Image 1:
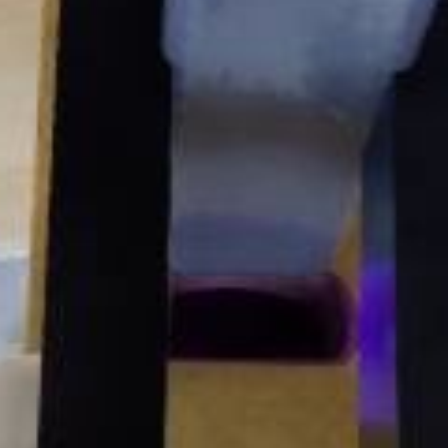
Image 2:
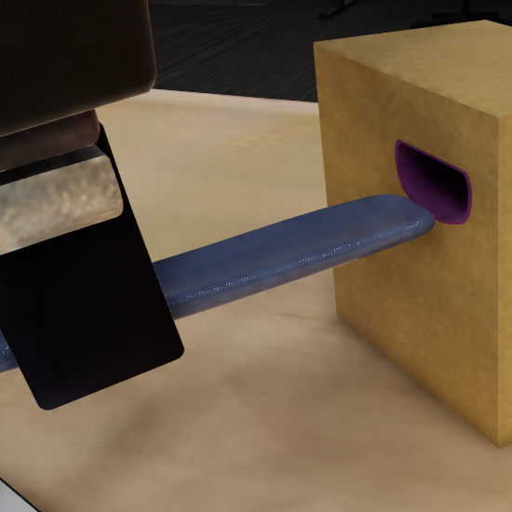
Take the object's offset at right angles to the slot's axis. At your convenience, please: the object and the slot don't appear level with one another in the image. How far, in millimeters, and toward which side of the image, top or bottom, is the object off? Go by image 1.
Toward the top, 4 mm

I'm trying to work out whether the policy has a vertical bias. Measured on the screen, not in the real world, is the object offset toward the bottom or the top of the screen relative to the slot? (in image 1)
Top

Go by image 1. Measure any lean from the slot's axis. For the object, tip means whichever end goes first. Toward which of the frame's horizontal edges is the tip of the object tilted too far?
Toward the bottom edge

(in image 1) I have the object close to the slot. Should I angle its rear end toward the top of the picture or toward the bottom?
Bottom
